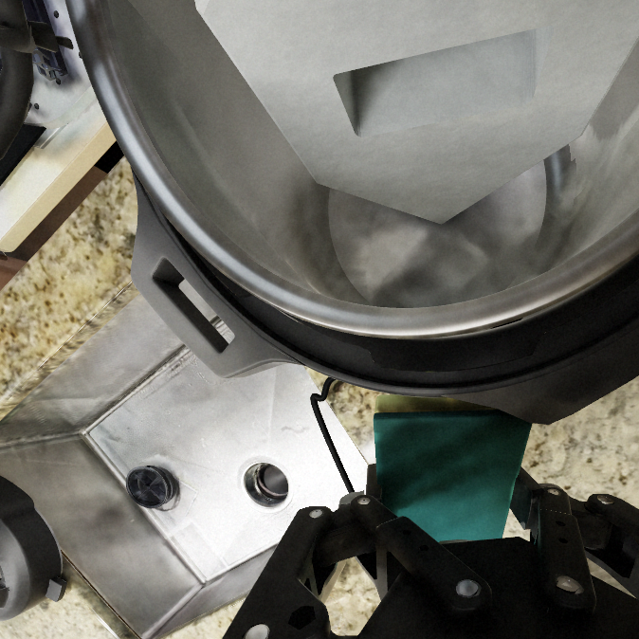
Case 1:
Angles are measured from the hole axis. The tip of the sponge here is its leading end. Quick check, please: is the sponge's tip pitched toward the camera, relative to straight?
Yes
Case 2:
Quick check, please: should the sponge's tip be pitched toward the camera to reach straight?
No
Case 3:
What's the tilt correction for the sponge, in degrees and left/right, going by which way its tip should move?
6° left
